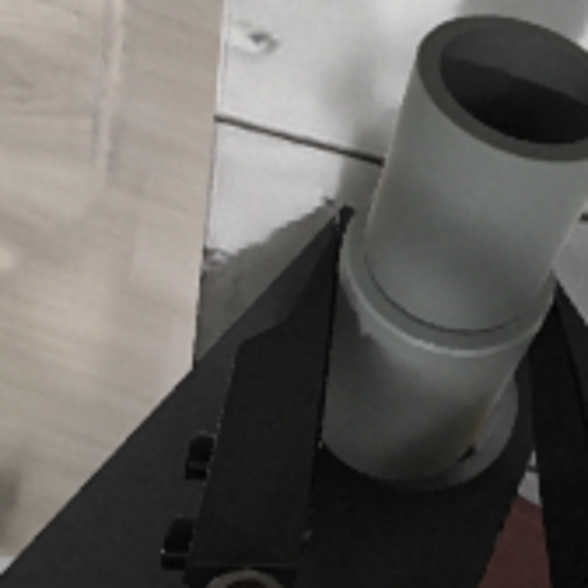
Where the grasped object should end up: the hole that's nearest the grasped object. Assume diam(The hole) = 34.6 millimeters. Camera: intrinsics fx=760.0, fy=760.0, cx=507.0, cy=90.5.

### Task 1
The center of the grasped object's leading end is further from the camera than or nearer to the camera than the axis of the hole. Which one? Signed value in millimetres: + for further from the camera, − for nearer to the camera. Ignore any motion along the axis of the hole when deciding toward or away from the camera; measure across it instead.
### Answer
-6
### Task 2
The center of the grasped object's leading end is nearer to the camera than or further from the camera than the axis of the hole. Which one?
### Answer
nearer
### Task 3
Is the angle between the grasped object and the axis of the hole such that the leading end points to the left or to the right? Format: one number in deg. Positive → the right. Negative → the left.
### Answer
-2
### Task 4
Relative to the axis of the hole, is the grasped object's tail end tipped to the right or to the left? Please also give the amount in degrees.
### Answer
right, 2°
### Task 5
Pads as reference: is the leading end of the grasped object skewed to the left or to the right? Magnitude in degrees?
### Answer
0°
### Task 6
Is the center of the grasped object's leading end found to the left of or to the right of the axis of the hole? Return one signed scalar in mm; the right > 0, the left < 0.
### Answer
-3
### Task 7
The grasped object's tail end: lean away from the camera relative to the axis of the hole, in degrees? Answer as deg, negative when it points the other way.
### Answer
-2
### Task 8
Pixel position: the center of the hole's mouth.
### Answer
(416, 384)
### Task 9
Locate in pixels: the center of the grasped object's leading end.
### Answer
(398, 388)
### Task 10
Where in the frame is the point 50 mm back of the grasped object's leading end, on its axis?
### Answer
(468, 217)
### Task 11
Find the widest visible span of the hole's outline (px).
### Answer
175 px
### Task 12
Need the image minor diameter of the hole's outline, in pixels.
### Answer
158 px
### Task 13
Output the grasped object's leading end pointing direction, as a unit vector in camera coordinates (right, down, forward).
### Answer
[-0.30, 0.74, 0.60]
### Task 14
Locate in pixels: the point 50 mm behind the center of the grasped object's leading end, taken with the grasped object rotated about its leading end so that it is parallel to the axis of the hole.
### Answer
(458, 205)
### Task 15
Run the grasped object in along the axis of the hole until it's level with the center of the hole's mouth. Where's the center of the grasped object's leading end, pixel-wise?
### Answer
(393, 404)
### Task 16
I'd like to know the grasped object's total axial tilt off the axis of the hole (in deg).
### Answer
3°
